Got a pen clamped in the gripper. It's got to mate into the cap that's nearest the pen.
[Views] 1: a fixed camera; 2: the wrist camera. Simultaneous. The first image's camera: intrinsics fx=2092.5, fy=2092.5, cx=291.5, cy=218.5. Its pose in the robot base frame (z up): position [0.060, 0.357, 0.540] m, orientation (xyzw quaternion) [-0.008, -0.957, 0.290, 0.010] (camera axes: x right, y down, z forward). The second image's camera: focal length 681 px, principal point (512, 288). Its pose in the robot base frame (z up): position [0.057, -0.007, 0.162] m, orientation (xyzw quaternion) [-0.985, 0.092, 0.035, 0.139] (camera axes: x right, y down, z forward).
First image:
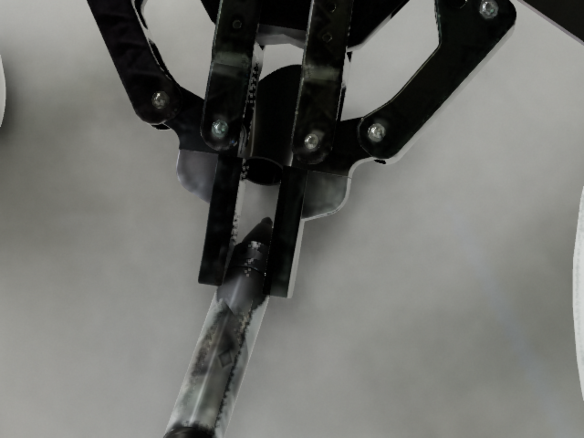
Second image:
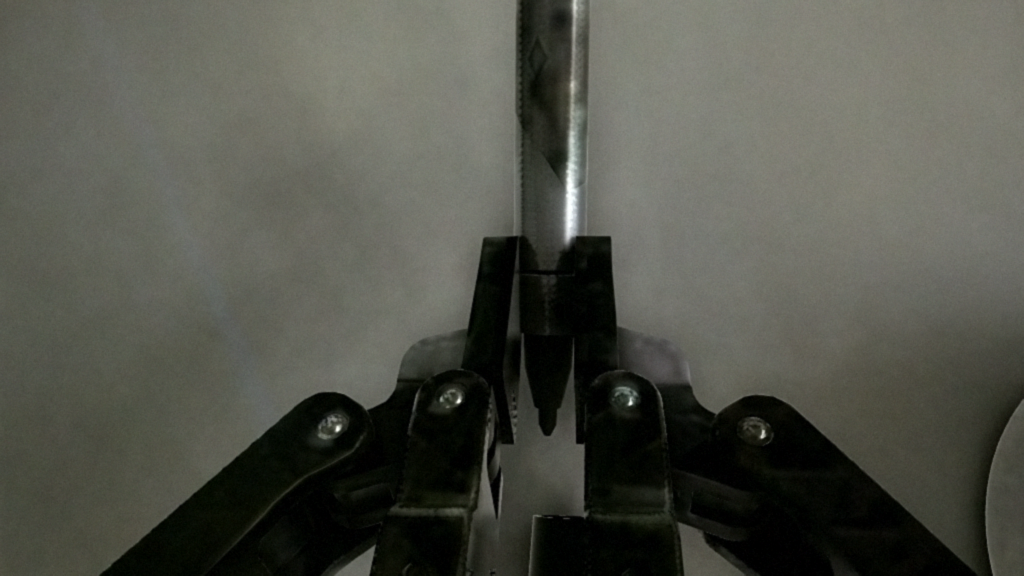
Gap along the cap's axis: 16.6 mm
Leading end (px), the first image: (268, 218)
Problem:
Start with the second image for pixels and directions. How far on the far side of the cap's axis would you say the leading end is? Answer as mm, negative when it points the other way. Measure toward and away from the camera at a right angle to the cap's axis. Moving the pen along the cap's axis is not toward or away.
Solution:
0.2
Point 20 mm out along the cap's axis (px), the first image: (249, 224)
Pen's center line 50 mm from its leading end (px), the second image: (550, 206)
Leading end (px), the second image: (547, 436)
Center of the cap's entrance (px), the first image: (262, 171)
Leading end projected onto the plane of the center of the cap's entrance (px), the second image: (545, 516)
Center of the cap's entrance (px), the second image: (570, 517)
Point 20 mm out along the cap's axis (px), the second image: (571, 421)
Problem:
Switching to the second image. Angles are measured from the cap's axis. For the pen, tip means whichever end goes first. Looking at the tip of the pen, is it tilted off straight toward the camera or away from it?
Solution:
Away
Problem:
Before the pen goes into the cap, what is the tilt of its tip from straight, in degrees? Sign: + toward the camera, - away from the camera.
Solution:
-22.6°
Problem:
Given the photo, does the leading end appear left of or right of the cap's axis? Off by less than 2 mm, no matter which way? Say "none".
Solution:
Left
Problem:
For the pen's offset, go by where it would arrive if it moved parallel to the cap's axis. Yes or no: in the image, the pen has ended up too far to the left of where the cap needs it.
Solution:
Yes
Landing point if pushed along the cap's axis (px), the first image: (279, 173)
